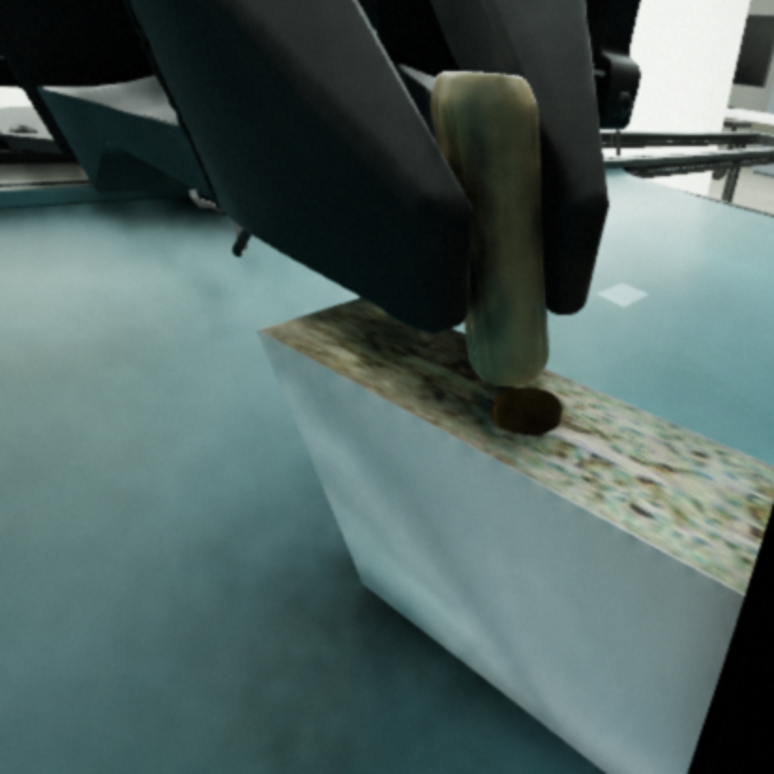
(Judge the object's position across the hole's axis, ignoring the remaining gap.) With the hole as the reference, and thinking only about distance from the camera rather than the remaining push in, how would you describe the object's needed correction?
Closer to the camera
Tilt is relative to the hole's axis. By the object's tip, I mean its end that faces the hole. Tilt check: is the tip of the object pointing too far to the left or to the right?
right
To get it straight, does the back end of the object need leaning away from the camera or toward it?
Toward the camera
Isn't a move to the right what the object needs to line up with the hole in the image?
Yes
